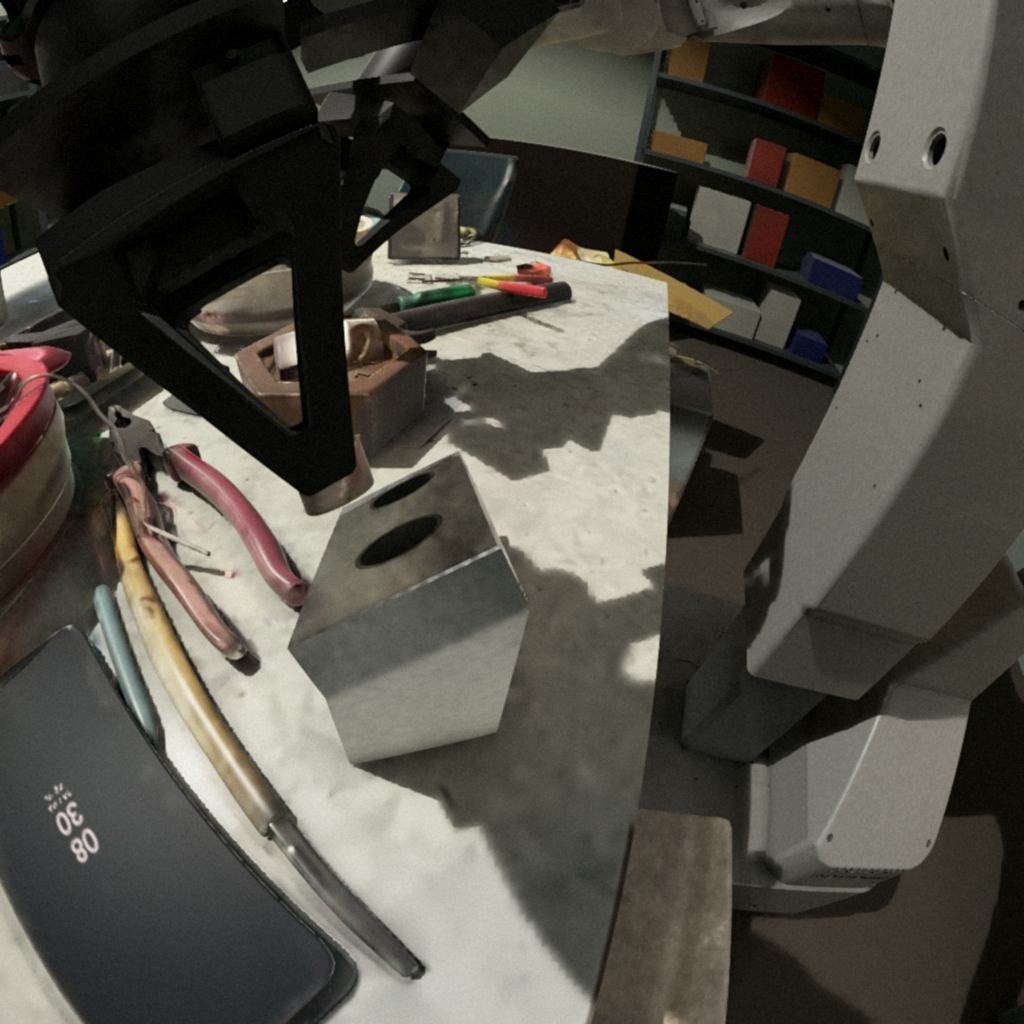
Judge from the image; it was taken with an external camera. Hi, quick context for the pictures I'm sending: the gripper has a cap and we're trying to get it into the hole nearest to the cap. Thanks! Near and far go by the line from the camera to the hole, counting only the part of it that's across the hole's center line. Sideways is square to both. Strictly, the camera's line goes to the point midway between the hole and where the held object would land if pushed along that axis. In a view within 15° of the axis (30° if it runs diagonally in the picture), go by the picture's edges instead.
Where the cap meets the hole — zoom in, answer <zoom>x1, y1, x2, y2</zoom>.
<zoom>280, 440, 480, 640</zoom>
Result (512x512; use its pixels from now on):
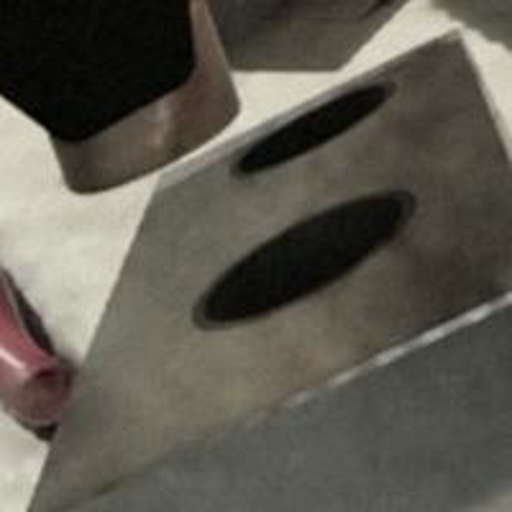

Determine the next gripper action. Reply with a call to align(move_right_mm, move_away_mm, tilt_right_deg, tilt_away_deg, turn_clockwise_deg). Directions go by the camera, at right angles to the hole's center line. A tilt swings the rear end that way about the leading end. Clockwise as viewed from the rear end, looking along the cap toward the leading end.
align(7.9, 2.5, -3, 2, 0)
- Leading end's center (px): [156, 149]
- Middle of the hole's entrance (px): [302, 257]
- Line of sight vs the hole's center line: 72 deg
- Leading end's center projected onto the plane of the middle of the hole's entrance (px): [242, 299]
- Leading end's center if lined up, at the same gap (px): [220, 108]
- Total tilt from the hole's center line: 4 deg
